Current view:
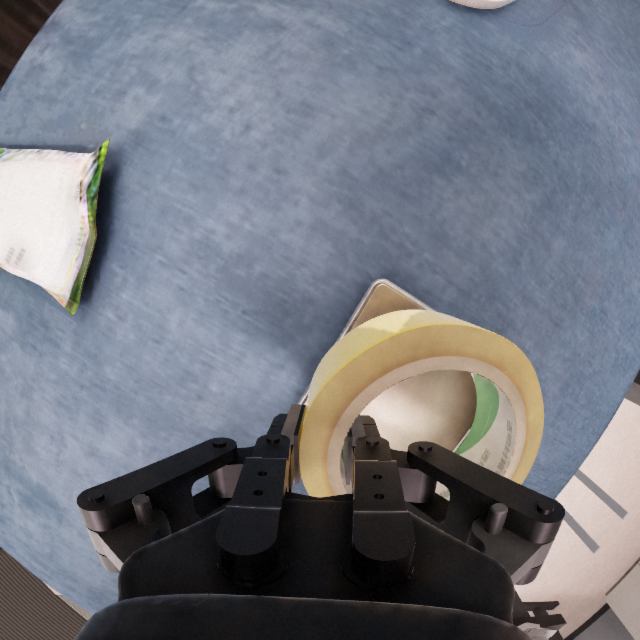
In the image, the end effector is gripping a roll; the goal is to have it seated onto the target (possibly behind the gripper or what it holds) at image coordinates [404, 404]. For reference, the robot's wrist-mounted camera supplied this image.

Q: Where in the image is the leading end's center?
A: (409, 410)
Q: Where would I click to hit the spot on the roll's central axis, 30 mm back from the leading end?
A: (423, 437)
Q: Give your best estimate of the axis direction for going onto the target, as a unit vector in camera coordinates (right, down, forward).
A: [-0.03, -0.18, 0.98]
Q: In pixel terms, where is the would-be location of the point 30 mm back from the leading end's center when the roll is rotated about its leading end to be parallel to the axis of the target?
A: (427, 438)
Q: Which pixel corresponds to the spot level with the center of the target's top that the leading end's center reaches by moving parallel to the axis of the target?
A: (404, 403)
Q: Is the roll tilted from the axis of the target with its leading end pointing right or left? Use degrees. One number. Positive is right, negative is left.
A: +4
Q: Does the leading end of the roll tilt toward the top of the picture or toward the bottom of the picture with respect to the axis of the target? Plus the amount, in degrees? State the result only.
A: down, 1°
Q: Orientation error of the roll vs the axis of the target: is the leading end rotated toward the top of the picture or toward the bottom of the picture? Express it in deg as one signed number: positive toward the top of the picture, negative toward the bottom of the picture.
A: -1
